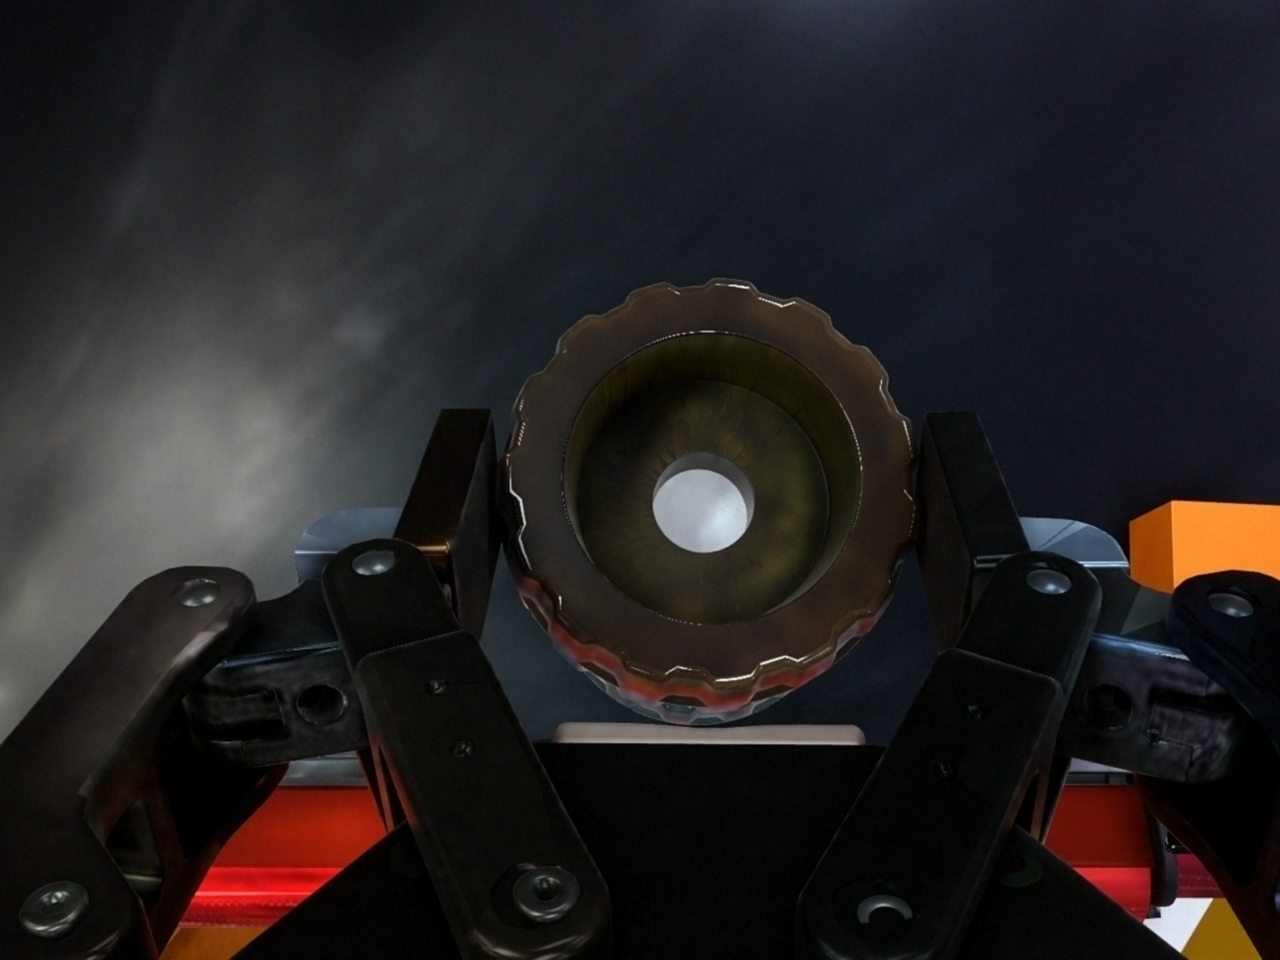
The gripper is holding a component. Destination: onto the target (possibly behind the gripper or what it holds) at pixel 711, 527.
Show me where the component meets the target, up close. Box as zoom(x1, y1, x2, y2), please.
zoom(420, 260, 1010, 850)
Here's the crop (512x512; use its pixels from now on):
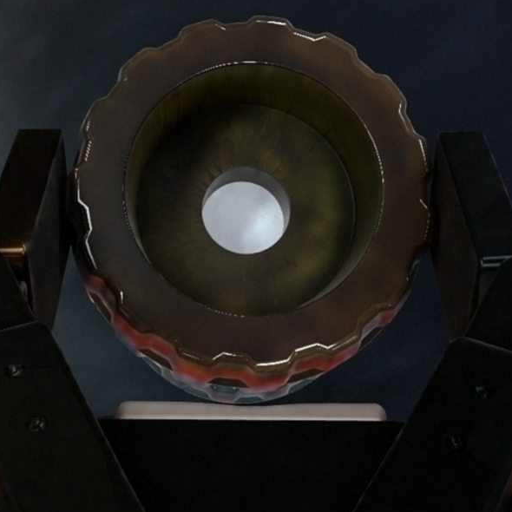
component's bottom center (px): (241, 223)
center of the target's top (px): (253, 232)
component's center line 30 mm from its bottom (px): (252, 188)
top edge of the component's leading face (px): (240, 62)
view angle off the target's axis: 10°
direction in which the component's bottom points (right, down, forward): [-0.01, 0.21, 0.98]
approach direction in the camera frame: [-0.02, 0.18, 0.98]
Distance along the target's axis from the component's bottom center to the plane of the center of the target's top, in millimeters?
Unclear when looking along the axis: roughly 0 to 18 mm. A side view would settle it.
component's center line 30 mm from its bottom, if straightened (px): (254, 193)
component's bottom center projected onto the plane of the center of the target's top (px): (239, 228)
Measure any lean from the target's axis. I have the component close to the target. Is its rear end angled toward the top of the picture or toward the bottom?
Top
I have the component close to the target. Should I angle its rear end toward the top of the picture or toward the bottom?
Bottom
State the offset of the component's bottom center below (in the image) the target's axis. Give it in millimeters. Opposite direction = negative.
-0.8
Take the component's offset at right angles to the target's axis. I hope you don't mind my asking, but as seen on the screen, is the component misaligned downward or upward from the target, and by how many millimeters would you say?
Upward, 0.8 mm
